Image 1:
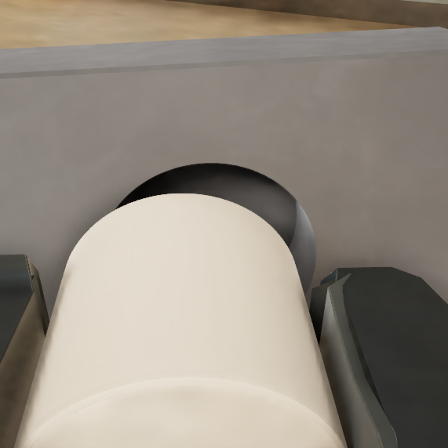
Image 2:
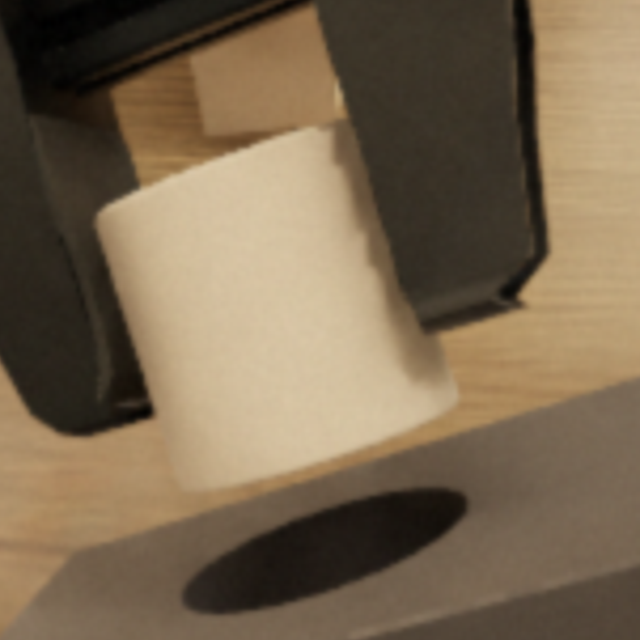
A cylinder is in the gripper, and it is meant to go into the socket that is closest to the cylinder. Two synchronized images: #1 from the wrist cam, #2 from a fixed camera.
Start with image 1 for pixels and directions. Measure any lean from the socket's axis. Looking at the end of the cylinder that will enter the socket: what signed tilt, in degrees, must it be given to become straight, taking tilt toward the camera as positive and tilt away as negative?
-5°
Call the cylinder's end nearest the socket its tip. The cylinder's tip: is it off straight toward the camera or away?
Toward, by 5°.
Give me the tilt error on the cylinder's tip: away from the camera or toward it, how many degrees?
Toward the camera, 5°
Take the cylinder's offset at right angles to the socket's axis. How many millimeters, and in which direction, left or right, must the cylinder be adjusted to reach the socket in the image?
4.0 mm, right
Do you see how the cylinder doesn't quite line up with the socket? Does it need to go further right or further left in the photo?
It needs to go further right.
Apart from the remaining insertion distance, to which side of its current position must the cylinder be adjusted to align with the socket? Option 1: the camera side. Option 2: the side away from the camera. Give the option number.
2
